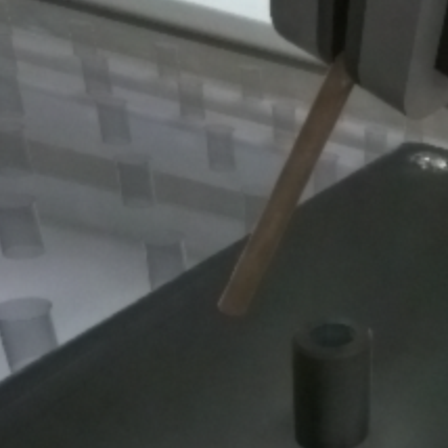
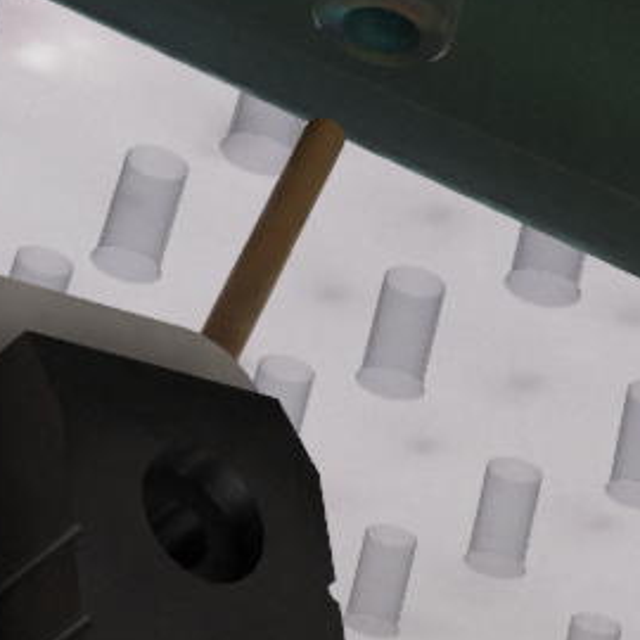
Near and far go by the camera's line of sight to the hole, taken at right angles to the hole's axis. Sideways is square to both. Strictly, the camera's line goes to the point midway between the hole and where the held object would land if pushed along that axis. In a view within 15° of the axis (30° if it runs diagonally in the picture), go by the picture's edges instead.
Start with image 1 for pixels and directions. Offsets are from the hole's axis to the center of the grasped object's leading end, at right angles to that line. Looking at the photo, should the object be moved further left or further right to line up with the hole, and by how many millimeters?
Further right, 9.3 mm
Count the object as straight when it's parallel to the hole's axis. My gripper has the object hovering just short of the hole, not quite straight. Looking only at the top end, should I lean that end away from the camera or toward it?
Toward the camera.
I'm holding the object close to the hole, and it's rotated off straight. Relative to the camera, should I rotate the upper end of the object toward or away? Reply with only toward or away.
toward
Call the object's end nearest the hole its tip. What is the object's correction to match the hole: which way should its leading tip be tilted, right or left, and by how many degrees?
Right, 22.3 degrees
